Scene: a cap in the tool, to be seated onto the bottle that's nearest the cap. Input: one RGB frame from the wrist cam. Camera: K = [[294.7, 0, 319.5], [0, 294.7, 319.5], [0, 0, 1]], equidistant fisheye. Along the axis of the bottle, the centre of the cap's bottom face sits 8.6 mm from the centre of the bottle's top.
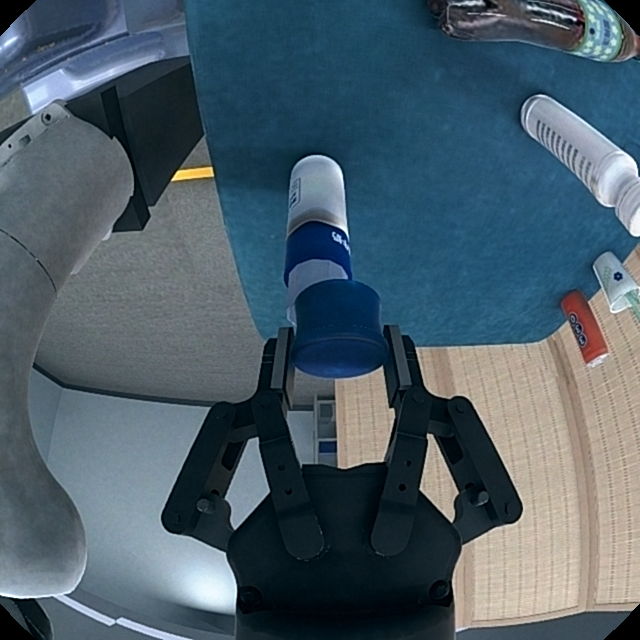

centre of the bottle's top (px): (318,315)
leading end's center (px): (337,307)
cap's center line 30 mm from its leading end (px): (339,357)
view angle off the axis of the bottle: 56.4°
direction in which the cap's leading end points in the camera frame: [0.00, -0.84, 0.55]
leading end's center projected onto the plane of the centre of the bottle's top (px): (336,294)
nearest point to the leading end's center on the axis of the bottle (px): (318,327)

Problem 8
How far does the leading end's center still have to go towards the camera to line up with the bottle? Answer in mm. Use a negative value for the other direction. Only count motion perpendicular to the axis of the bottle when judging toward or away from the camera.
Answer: -20.3

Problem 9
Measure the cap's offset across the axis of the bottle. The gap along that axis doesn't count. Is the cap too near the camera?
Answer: Yes
